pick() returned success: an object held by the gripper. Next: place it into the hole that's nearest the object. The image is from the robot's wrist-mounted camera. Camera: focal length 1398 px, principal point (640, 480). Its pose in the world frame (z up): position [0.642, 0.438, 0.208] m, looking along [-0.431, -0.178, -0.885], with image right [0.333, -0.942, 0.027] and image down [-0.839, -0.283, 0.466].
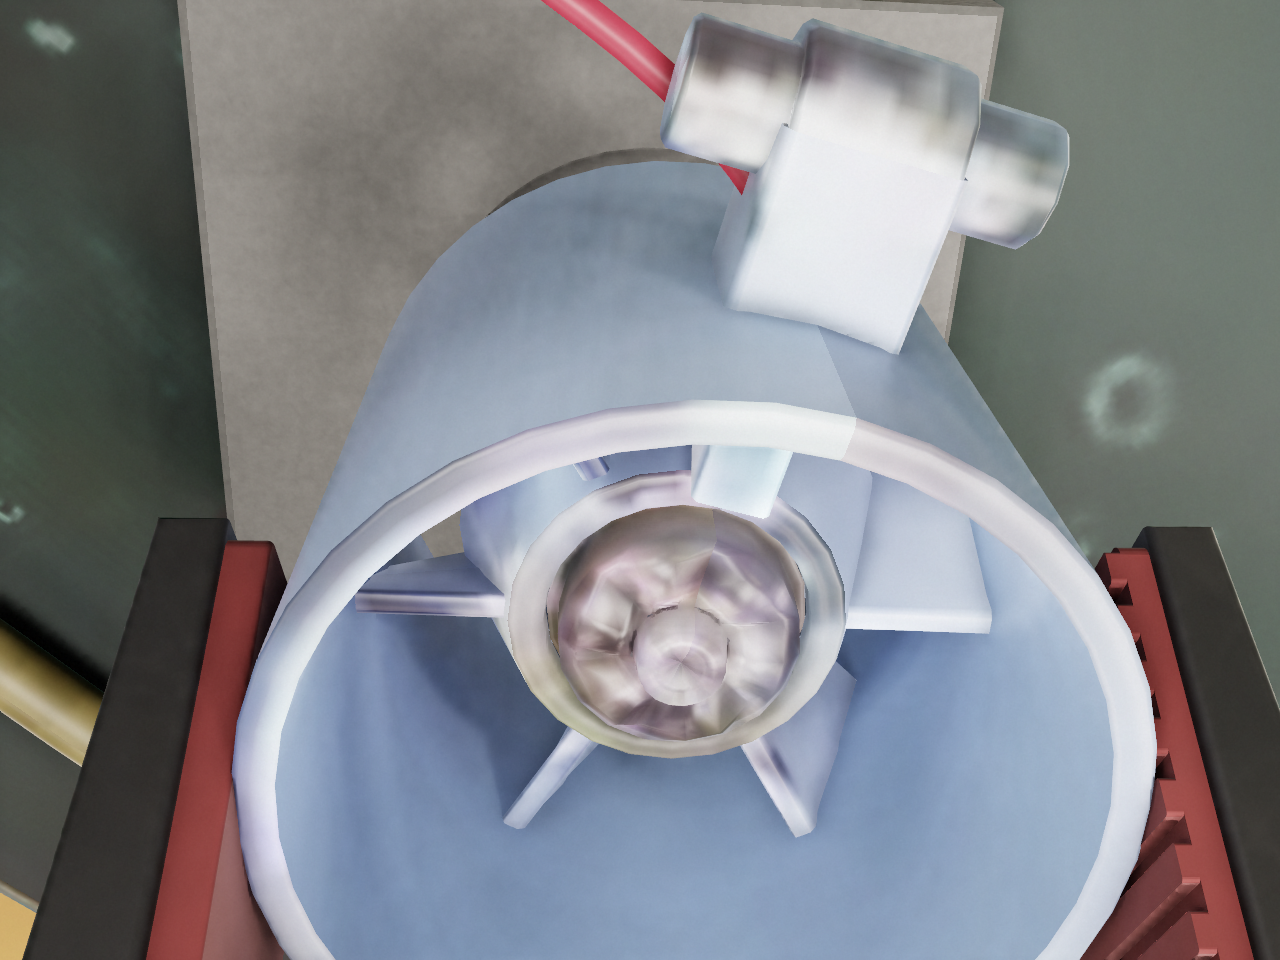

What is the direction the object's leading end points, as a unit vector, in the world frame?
[-0.02, -0.01, -1.00]
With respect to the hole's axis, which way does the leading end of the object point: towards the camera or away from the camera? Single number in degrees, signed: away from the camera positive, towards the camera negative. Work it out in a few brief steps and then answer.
If it were straight, the object would be seen about 27° from end-on
It's seen about 25° from end-on
Its tail end leans 27 - 25 = 2° towards the camera, so its leading end points away from the camera
=> 2
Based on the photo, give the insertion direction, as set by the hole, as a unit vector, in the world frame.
[0.00, 0.00, -1.00]
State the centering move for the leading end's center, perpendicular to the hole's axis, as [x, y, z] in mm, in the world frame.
[-14.7, -5.9, 0.0]
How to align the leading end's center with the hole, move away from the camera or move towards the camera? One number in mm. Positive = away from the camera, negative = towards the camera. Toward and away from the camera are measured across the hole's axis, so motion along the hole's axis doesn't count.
15.8
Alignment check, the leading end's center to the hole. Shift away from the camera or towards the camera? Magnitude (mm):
Away, 15.8 mm
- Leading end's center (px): (660, 446)
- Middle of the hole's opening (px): (648, 364)
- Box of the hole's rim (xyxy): [430, 147, 865, 551]
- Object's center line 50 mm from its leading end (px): (691, 773)
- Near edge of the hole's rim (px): (629, 148)
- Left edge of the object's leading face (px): (374, 472)
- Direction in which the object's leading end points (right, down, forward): [-0.03, -0.45, 0.89]
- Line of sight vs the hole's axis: 23 deg
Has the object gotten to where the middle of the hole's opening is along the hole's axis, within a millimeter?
No
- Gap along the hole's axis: 57.6 mm
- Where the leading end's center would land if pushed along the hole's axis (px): (643, 255)
